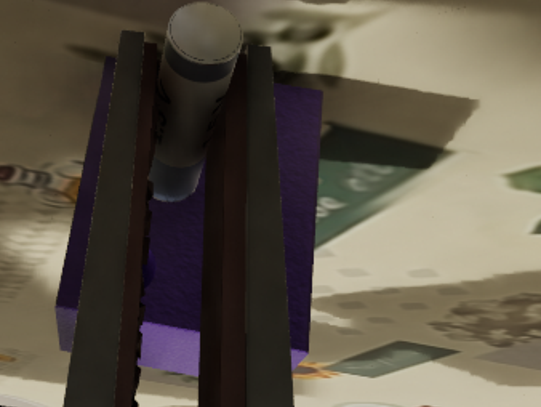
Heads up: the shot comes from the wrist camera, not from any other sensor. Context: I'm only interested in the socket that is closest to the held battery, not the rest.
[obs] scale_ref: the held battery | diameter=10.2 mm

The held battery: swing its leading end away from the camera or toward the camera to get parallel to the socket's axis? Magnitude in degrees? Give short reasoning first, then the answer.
Leading end at (167, 178)
30 mm back along its center line: (191, 86)
If it were straight, that would be at (182, 100)
The difference has a component of 15.1 px away from the camera
At about 6.06 px/mm, that's 15.1 / 6.06 = 2.5 mm
Its tail end leans asin(2.5 / 30) = 5° that way, so its leading end points toward the camera
Answer: away, 5°

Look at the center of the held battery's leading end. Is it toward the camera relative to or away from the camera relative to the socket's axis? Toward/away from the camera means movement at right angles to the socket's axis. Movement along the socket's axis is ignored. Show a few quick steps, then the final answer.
Leading end at (167, 178), socket at (128, 265)
Gap along the axis ≈ 30.4 mm
Pushed straight in, it lands at (156, 236)
Its miss has a component of 33.8 px away from the camera
Scale that way ≈ 4.89 px/mm
Offset = 33.8 / 4.89 = 6.9 mm
Answer: away

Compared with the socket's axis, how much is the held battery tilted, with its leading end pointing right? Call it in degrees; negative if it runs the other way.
-2
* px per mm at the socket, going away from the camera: 5.0
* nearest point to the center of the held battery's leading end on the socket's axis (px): (135, 211)
